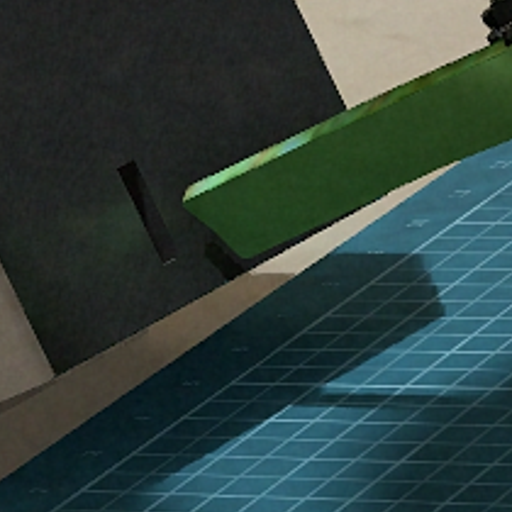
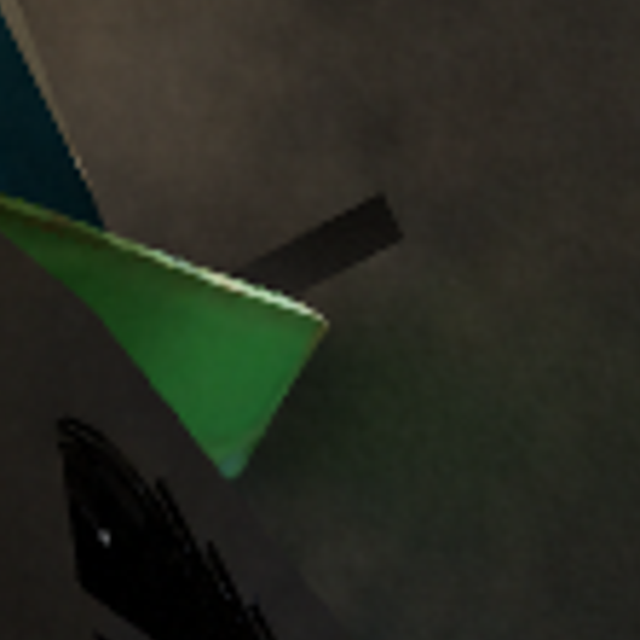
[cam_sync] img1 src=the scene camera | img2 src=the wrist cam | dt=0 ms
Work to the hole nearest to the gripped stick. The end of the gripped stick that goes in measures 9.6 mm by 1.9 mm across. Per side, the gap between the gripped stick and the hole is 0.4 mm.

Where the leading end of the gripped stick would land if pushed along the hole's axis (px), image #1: (202, 230)
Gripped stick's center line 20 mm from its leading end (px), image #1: (352, 160)
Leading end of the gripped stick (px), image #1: (212, 225)
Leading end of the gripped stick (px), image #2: (271, 392)
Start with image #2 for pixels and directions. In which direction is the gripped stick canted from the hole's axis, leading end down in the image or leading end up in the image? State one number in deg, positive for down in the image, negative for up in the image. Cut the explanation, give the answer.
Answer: 1
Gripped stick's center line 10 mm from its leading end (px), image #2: (189, 371)
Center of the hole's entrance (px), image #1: (148, 212)
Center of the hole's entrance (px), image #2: (306, 261)
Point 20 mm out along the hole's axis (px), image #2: (133, 204)
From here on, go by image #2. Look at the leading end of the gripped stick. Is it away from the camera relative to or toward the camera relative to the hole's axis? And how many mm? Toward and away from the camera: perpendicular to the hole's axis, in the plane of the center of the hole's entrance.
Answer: 0.7 mm toward
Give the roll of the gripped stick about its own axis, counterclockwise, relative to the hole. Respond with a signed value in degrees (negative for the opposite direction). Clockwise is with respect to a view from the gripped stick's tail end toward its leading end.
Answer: 33
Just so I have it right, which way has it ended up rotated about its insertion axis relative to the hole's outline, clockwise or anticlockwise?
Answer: Anticlockwise
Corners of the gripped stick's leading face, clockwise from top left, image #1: (181, 190), (249, 245), (244, 260), (176, 204)
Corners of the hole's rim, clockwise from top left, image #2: (210, 282), (383, 191), (404, 238), (230, 329)
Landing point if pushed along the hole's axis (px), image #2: (283, 395)
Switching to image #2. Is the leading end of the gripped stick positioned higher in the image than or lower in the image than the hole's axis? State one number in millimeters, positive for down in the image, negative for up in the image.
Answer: 6.9
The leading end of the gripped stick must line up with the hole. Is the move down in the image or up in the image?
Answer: Up
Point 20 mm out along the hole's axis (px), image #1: (290, 149)
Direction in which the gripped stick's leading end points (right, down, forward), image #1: [-0.65, 0.32, 0.68]
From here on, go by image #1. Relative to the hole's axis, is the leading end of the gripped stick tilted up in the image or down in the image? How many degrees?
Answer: 1° down
